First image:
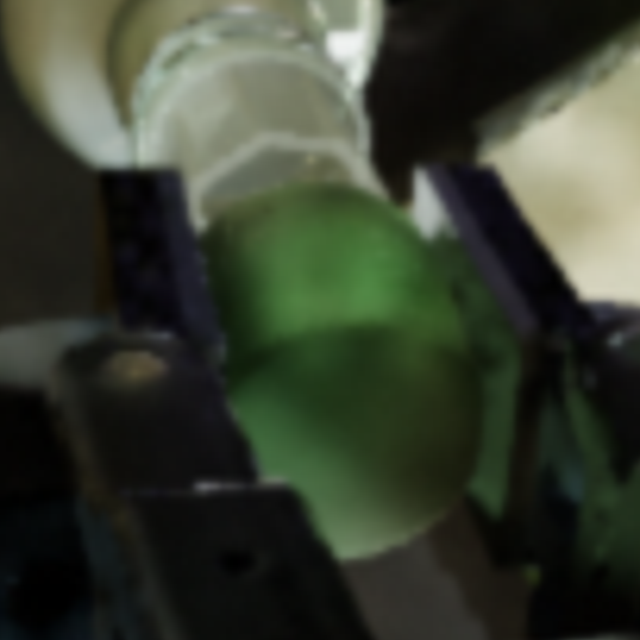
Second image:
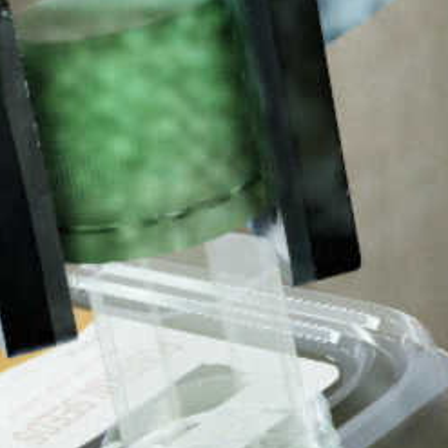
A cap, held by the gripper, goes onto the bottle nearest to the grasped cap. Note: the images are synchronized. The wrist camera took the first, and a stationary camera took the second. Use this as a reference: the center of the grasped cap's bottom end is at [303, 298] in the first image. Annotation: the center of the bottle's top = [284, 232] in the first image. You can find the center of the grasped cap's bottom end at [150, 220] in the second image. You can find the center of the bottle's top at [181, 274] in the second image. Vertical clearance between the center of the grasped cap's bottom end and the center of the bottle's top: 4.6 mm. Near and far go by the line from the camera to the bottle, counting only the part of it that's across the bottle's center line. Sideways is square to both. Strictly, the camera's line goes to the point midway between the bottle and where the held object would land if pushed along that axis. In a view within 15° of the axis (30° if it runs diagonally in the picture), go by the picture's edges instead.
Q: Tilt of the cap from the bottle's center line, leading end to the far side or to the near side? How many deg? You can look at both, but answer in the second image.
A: 6° to the near side
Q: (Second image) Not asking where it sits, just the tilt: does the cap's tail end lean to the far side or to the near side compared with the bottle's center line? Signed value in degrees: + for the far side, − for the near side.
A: 6
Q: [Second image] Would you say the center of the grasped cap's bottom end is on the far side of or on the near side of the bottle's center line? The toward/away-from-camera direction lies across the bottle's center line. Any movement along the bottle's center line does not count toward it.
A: far side
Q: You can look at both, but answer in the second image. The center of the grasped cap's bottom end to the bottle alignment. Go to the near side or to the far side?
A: near side
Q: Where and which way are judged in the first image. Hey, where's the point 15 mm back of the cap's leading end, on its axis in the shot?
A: [329, 395]
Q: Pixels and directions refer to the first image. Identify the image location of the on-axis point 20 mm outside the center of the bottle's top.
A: [323, 333]
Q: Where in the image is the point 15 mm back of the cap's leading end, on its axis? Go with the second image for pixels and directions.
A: [120, 82]
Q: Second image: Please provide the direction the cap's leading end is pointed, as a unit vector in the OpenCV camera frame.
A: [0.18, 0.94, 0.28]
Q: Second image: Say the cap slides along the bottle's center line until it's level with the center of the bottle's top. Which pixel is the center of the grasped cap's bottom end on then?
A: [159, 261]
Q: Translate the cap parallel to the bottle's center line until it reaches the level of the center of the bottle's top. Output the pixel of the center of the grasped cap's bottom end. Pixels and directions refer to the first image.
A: [294, 276]
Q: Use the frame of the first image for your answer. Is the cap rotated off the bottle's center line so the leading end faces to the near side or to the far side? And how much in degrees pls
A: 5° to the near side
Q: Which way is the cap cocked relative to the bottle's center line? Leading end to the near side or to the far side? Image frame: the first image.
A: near side
